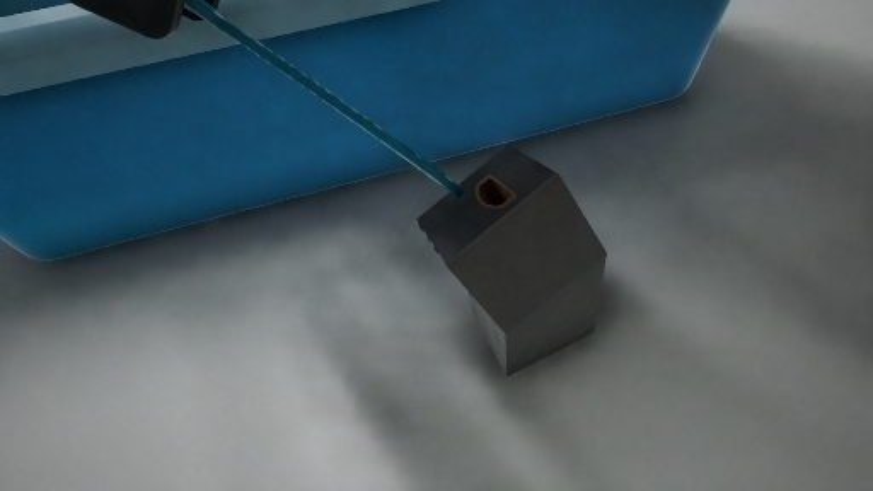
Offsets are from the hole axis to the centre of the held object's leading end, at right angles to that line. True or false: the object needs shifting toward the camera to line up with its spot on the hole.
True
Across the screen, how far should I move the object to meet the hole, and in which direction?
6.7 mm to the right
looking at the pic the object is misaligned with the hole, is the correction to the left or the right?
to the right
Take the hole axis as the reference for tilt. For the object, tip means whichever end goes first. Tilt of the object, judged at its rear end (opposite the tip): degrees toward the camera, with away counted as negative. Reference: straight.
-8°
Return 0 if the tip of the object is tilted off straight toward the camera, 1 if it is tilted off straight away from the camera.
0
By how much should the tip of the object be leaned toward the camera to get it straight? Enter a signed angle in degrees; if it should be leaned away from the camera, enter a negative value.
-8°
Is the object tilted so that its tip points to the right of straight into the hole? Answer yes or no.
yes
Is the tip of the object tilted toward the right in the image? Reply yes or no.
yes
